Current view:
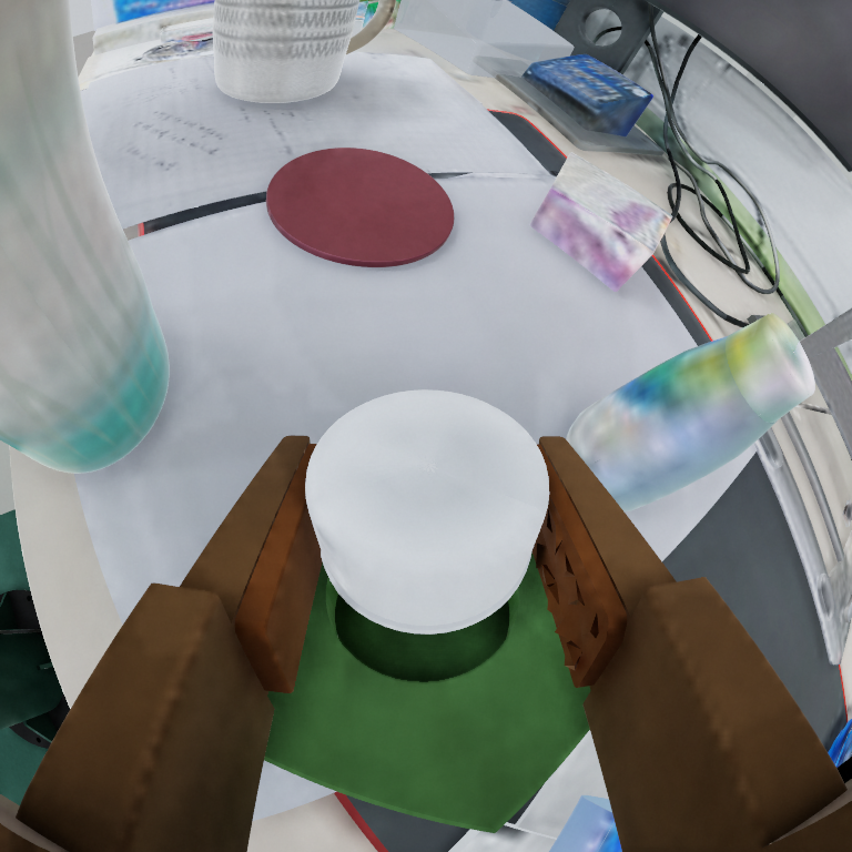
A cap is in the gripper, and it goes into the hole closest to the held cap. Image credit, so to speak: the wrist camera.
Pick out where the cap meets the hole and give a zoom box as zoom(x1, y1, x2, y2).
zoom(220, 360, 580, 720)
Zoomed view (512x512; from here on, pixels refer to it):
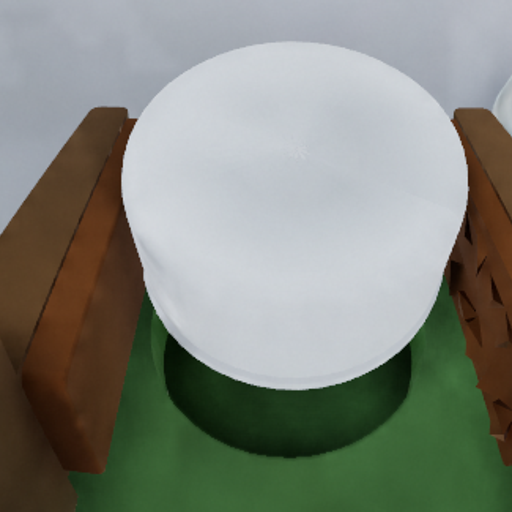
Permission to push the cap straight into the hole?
Not yet. Tilt the cap's back end 3° to the far side, pivoting on its leading end. Then push it straight in.
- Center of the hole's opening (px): (287, 324)
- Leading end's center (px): (292, 249)
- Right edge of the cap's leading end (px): (438, 248)
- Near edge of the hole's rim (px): (286, 457)
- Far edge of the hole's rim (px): (289, 215)
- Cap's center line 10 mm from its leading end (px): (294, 192)
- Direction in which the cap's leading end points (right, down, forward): [-0.02, 0.71, 0.70]
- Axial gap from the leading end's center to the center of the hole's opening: 16.3 mm
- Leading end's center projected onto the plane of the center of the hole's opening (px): (291, 320)
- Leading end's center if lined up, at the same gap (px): (288, 254)
